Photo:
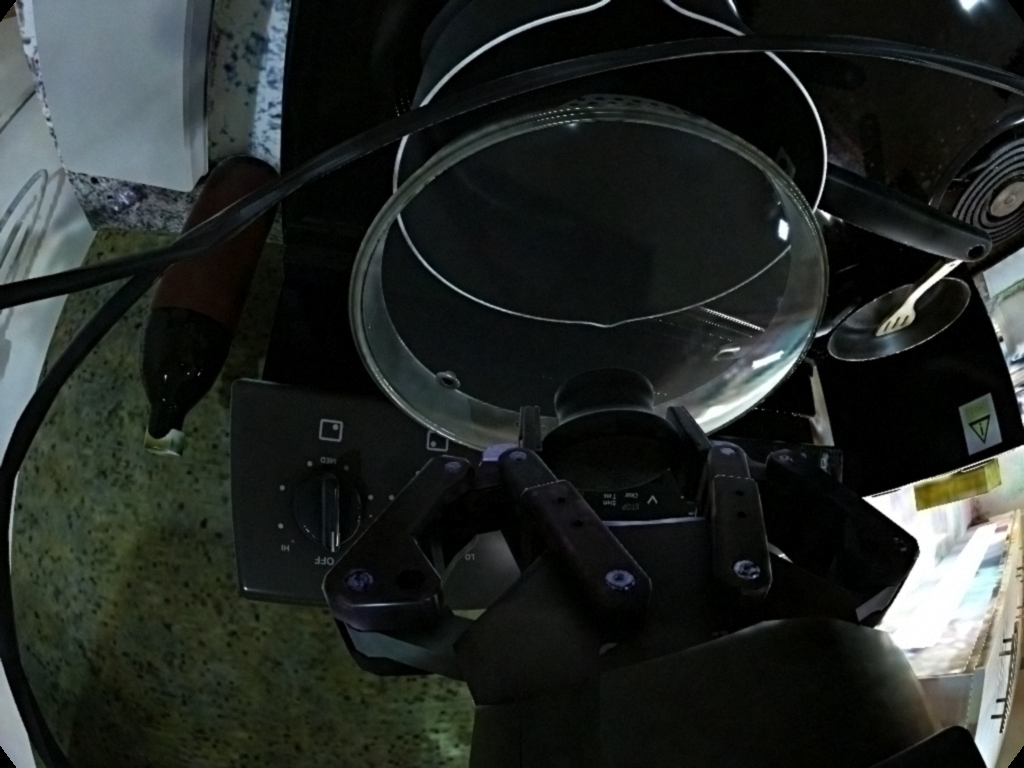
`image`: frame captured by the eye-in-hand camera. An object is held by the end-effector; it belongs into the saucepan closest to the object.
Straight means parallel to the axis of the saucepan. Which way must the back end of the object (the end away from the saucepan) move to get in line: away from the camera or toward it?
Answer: Away from the camera
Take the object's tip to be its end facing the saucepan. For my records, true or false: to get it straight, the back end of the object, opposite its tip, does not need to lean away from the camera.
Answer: False
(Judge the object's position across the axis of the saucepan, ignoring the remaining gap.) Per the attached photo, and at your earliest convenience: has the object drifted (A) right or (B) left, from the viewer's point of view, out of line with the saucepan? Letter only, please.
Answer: B
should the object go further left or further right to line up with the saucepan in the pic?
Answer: further right
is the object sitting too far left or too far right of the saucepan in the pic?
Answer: too far left
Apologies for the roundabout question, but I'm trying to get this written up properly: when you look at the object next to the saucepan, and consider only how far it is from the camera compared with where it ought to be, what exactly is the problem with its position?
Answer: It's too far from the camera
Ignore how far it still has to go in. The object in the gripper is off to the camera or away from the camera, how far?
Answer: Away from the camera, 19.6 mm.
